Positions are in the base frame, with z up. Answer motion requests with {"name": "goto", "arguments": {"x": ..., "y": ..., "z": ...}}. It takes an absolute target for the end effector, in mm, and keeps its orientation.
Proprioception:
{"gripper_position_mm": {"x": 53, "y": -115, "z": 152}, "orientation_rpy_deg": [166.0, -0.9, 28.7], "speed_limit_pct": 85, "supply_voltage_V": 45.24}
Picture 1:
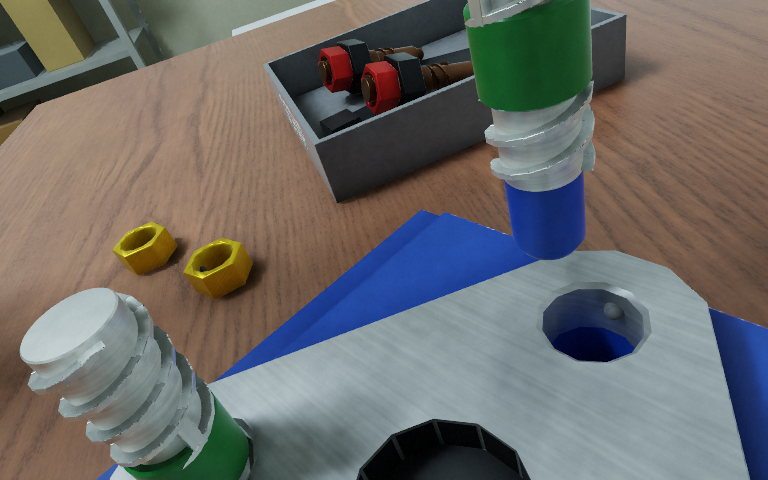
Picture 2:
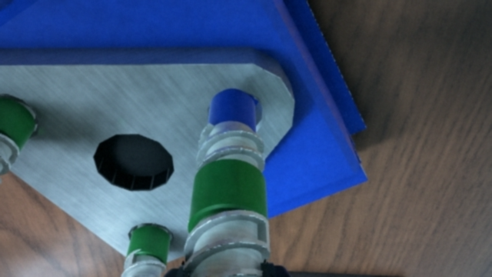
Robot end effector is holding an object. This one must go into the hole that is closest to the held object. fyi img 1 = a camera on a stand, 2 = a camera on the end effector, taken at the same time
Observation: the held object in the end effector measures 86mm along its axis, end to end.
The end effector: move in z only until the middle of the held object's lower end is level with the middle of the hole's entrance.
{"name": "goto", "arguments": {"x": 53, "y": -115, "z": 139}}
